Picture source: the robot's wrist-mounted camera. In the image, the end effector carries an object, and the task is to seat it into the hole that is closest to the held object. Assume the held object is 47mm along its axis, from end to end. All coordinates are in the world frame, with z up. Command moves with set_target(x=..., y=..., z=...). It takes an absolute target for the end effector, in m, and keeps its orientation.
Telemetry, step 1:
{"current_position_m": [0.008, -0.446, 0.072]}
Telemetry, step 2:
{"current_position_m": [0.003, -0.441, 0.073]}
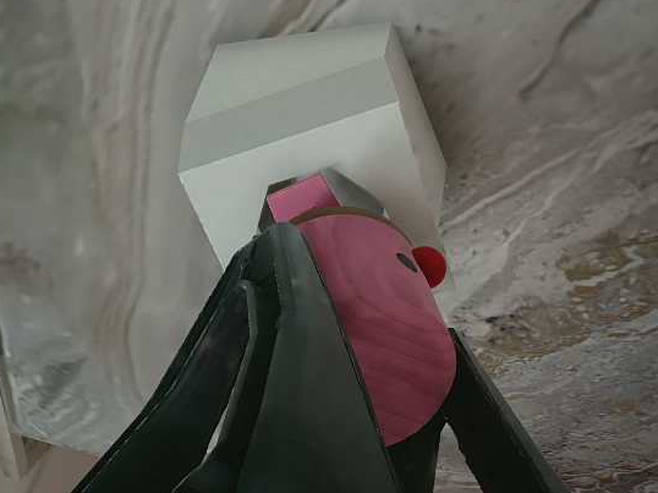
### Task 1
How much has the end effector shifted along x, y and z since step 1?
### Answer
[-0.005, 0.005, 0.001]

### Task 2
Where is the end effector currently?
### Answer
[0.003, -0.441, 0.073]

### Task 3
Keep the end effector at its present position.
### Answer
set_target(x=0.003, y=-0.441, z=0.073)
